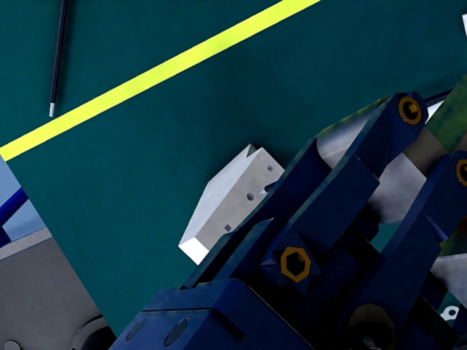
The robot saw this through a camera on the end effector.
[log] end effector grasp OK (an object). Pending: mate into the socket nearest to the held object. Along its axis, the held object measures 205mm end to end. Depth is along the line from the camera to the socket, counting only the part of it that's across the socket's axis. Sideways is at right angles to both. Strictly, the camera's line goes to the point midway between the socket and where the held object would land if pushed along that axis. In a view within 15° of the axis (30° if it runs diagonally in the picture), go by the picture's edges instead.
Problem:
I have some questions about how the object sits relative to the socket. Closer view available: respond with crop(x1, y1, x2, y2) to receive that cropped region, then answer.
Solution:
crop(200, 130, 300, 230)
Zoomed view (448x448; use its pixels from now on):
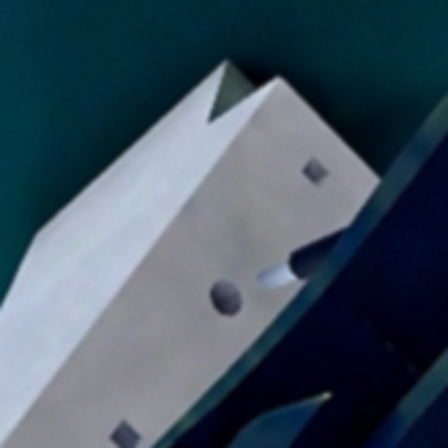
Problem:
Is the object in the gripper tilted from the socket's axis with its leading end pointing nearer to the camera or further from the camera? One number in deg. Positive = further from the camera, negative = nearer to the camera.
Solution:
10
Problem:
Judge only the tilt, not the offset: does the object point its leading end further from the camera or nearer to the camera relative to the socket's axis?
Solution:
Further
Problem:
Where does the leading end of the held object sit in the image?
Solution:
[264, 281]
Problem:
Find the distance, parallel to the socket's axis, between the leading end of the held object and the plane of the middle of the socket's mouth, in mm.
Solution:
2.5 mm
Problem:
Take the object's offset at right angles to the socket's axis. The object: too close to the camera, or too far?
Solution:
Too far
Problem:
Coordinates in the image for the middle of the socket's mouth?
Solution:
[226, 298]
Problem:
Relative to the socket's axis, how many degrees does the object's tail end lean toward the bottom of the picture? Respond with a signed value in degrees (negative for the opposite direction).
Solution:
3
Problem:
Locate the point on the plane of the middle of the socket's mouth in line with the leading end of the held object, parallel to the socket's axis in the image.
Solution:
[252, 287]
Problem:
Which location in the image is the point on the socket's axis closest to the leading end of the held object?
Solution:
[237, 291]
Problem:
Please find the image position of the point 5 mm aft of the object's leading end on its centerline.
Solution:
[283, 272]
